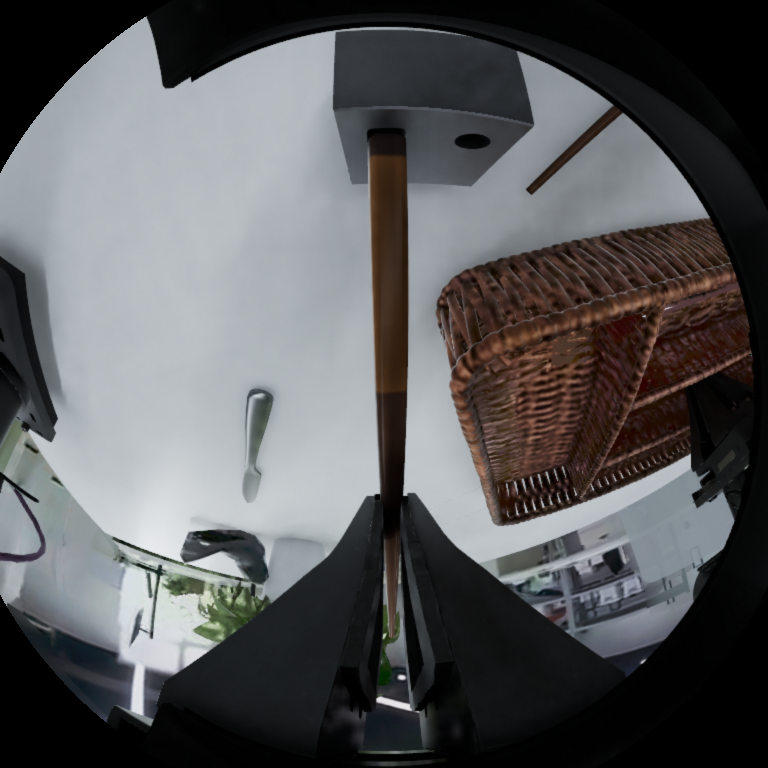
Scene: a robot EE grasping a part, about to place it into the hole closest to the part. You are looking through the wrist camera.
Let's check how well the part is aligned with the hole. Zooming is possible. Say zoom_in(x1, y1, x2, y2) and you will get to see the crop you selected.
zoom_in(290, 80, 470, 260)
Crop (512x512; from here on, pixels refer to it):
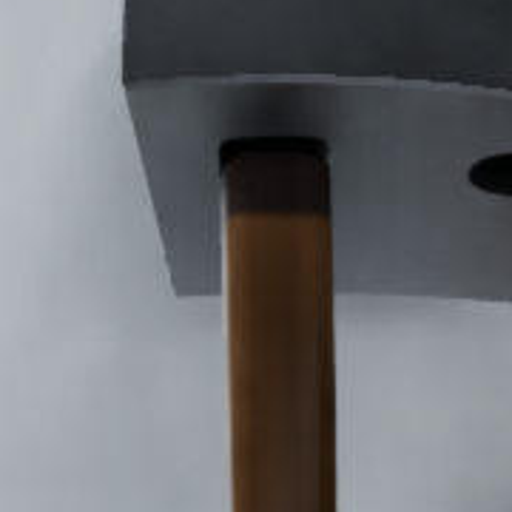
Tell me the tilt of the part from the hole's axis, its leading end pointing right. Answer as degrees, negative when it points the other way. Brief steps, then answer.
Leading end at (273, 167)
10 mm back along its center line: (276, 287)
If it were straight, that would be at (278, 282)
The difference has a component of 2.0 px left
At about 14.02 px/mm, that's 2.0 / 14.02 = 0.1 mm
Its rear end leans asin(0.1 / 10) = 1° that way, so its leading end points right
Answer: +1
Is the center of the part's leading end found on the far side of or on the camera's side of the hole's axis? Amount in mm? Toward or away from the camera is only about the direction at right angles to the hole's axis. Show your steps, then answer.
Leading end at (273, 167), hole at (273, 161)
Gap along the axis ≈ 1.8 mm
Pushed straight in, it lands at (273, 147)
Its miss has a component of 13.5 px towards the camera
Scale that way ≈ 5.88 px/mm
Offset = 13.5 / 5.88 = 2.3 mm
Answer: Camera's side, 2.3 mm
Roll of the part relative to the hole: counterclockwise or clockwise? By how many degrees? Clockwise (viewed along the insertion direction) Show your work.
Across its leading end, its midline runs from (222, 166) to (325, 169)
Matched to the hole, that would run from (221, 168) to (325, 167)
So it's rolled about 5° clockwise
Answer: Clockwise, 5°
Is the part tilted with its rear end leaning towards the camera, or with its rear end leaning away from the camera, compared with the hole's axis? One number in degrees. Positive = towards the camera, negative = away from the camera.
-6
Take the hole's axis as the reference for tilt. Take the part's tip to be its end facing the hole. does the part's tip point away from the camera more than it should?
no
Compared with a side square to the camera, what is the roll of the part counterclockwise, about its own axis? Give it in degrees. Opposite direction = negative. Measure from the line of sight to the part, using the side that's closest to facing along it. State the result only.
-7
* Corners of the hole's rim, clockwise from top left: (217, 138), (332, 137), (322, 183), (220, 185)
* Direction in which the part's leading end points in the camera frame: [-0.02, -0.91, -0.41]
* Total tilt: 7°
